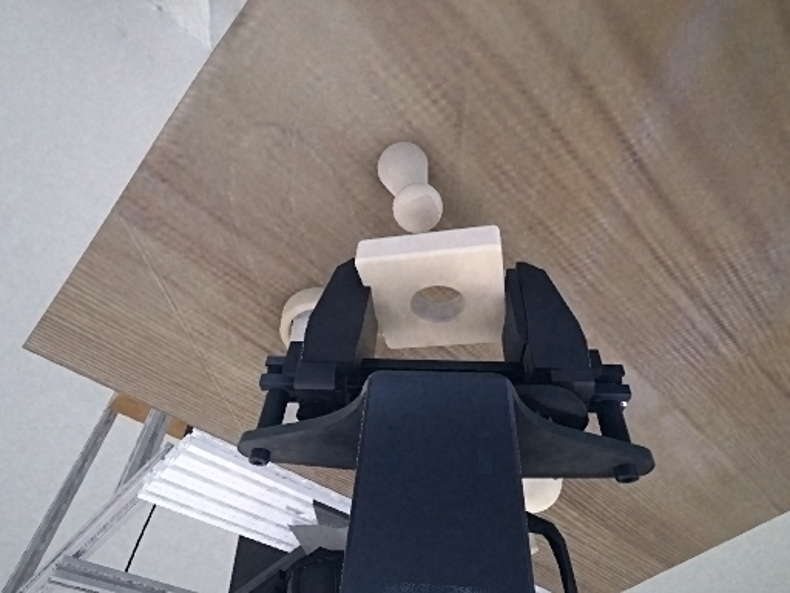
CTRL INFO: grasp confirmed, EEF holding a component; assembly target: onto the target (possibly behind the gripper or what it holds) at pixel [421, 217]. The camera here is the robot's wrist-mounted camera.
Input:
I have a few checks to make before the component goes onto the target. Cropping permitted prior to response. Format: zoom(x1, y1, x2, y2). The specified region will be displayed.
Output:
zoom(290, 160, 560, 430)
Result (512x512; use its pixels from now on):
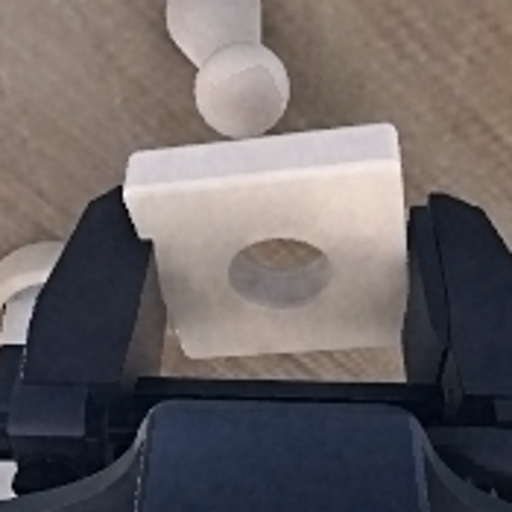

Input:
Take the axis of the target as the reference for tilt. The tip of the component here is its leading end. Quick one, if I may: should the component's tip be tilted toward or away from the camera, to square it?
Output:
Away

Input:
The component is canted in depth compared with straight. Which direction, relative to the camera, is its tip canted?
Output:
Toward the camera

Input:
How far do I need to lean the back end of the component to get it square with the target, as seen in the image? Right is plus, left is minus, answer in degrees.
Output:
14°

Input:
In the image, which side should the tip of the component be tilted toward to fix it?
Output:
Left

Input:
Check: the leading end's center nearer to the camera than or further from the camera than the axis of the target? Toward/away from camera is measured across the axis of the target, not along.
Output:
further

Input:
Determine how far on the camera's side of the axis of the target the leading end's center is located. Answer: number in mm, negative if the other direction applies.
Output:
-9.3

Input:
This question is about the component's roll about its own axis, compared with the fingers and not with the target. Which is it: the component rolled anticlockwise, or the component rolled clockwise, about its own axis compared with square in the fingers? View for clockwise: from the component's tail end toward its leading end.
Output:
anticlockwise

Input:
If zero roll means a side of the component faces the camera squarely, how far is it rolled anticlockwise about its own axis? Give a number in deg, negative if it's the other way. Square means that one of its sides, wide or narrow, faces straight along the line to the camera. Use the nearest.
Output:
9
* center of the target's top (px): [248, 108]
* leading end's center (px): [279, 232]
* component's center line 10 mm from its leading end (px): [278, 274]
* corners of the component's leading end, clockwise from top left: [127, 149], [395, 115], [408, 303], [190, 321]
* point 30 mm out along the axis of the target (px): [274, 179]
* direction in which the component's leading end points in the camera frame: [0.07, -0.74, 0.66]
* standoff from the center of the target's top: 32.2 mm
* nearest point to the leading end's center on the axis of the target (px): [276, 185]
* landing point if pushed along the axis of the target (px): [251, 151]
